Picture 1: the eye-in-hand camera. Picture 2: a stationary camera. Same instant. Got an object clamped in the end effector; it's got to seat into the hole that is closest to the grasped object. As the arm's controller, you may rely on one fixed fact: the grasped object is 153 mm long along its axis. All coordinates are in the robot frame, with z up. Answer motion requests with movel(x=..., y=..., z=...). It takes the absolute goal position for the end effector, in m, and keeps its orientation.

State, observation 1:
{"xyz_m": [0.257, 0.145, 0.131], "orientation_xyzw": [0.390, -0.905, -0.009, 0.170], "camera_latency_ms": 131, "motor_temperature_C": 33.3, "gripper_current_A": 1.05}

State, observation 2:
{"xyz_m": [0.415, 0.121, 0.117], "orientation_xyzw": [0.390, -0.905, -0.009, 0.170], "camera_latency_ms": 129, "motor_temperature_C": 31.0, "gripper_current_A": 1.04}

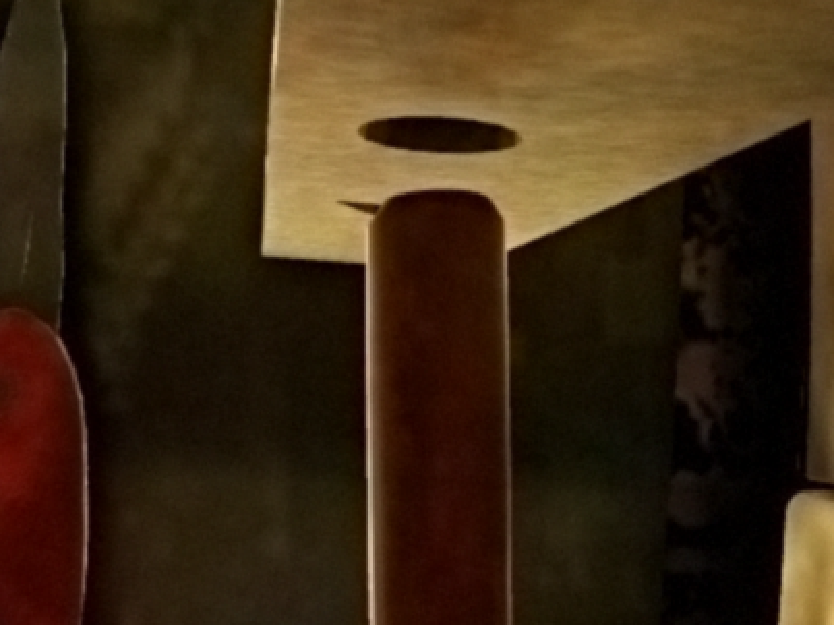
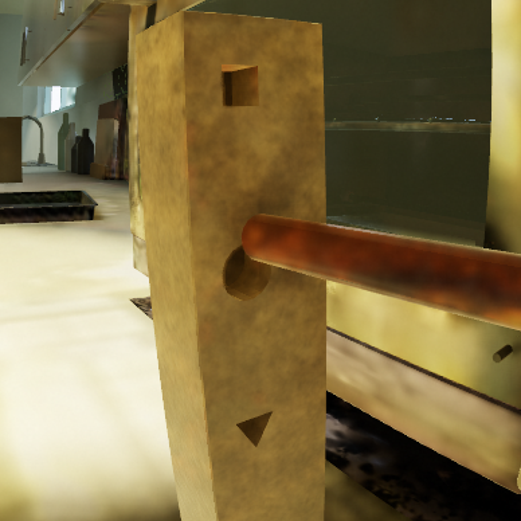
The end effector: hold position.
movel(x=0.415, y=0.121, z=0.117)
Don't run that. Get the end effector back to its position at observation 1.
movel(x=0.257, y=0.145, z=0.131)
